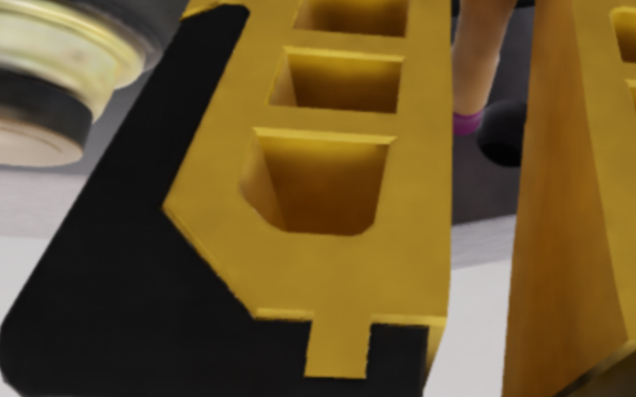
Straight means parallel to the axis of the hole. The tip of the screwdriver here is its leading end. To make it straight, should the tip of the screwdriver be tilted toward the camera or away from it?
The tip should be tilted 5° away from the camera.
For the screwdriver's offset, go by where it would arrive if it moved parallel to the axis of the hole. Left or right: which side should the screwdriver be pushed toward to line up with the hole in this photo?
right
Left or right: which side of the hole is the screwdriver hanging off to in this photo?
left
